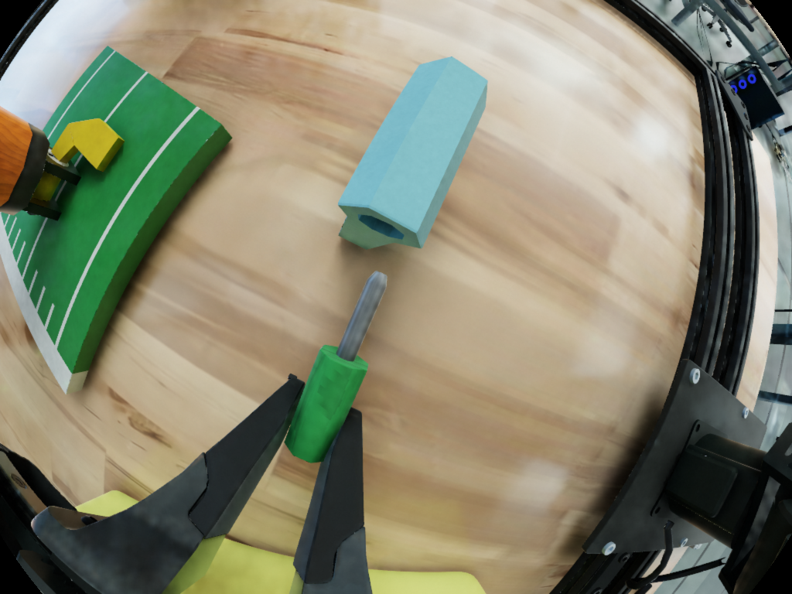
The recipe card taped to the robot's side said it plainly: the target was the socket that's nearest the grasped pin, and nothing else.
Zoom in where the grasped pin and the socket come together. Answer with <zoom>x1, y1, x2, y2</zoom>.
<zoom>210, 160, 540, 490</zoom>
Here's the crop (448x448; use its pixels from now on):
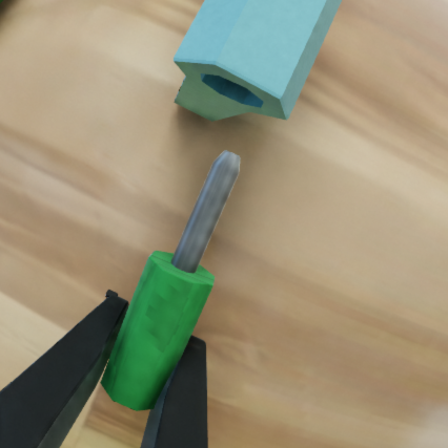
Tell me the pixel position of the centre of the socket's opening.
[231, 90]
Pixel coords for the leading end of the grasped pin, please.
[232, 153]
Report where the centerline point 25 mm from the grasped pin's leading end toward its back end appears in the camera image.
[179, 274]
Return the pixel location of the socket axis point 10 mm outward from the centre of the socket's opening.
[210, 134]
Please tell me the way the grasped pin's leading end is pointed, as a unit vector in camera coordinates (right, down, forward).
[0.41, -0.91, -0.06]
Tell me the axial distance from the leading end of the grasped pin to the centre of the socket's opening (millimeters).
12
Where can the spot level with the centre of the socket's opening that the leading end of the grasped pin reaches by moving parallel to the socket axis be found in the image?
[260, 93]
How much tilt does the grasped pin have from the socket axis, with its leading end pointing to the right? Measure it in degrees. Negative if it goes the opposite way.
-1.2
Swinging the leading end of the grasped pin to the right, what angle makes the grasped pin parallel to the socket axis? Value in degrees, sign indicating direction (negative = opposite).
1.2
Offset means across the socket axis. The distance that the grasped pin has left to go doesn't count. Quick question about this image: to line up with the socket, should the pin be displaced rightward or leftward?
It should be displaced leftward.
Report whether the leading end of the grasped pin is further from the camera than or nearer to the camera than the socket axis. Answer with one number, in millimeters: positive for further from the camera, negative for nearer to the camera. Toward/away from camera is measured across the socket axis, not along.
-8
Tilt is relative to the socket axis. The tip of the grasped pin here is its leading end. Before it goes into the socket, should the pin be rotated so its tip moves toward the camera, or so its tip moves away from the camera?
It should be rotated so its tip moves away from the camera.
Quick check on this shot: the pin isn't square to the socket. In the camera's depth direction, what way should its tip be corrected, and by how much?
Away from the camera, 7.0°
